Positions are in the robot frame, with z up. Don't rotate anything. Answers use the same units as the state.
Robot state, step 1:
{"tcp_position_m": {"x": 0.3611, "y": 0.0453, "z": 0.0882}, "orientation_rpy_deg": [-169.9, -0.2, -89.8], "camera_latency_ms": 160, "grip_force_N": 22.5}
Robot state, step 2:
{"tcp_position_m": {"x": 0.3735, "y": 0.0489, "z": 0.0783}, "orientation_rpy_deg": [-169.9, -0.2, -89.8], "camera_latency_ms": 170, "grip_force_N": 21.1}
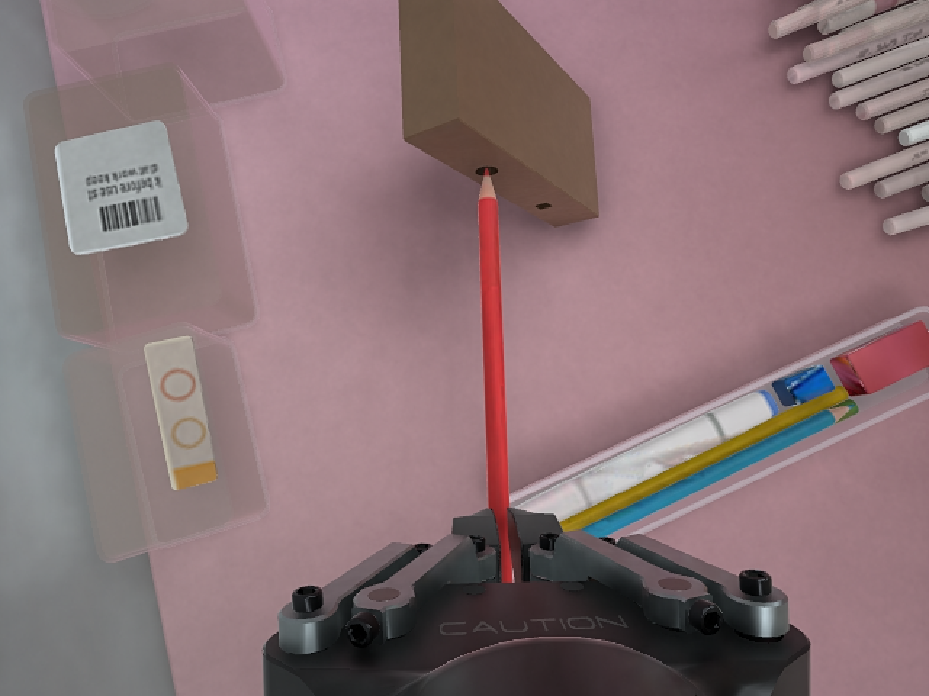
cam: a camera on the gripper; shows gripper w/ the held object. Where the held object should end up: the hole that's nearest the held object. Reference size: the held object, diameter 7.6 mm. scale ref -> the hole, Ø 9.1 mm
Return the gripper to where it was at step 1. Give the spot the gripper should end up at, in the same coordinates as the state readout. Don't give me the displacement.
{"x": 0.3611, "y": 0.0453, "z": 0.0882}
